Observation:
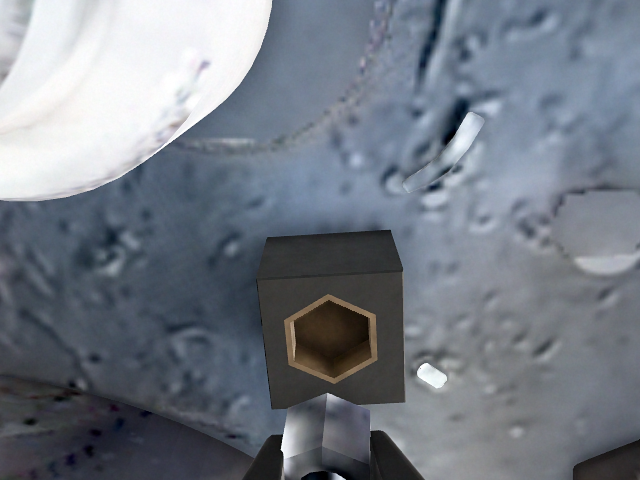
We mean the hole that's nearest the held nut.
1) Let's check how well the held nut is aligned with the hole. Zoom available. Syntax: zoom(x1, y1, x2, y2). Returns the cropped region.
zoom(200, 170, 510, 480)
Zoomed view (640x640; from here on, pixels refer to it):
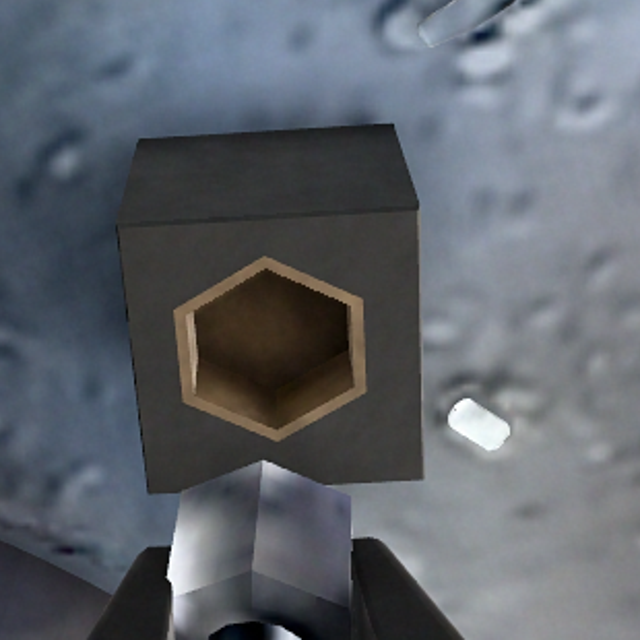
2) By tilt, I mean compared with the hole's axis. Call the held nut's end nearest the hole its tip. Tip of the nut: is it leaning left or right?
Right.
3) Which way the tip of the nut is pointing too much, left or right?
It points too much to the right.
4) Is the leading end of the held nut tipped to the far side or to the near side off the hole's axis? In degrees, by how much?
near side, 12.8°
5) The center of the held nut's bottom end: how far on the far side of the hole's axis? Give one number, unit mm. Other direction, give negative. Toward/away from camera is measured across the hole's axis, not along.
8.0
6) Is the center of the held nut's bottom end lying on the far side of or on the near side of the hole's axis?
far side
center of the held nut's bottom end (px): (268, 526)
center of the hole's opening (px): (271, 351)
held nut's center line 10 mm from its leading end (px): (259, 627)
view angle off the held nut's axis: 51.7°
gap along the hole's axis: 16.3 mm
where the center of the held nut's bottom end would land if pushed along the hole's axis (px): (266, 420)
